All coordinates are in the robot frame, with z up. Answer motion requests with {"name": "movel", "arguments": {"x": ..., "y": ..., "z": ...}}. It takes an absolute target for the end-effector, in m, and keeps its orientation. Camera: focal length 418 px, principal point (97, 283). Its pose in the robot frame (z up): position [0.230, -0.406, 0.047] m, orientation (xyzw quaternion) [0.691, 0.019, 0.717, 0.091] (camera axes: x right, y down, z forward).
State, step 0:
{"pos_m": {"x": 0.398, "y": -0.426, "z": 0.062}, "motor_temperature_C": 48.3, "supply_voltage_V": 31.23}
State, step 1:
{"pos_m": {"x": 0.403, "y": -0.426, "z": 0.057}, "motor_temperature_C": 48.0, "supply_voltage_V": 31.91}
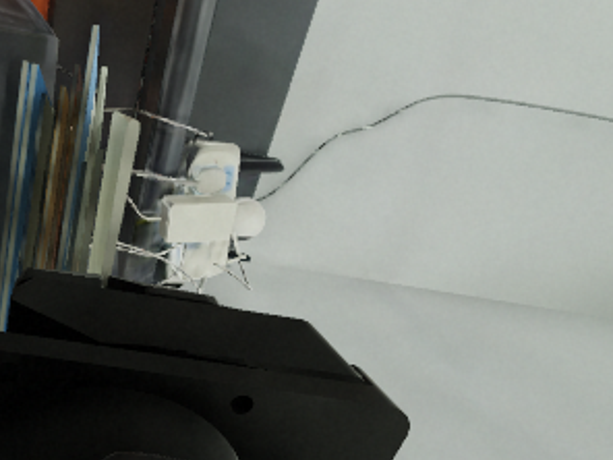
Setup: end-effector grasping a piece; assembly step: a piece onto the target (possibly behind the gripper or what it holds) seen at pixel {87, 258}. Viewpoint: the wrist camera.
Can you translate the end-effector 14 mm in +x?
{"name": "movel", "arguments": {"x": 0.417, "y": -0.426, "z": 0.057}}
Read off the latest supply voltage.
31.91 V
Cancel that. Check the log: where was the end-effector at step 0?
{"x": 0.398, "y": -0.426, "z": 0.062}
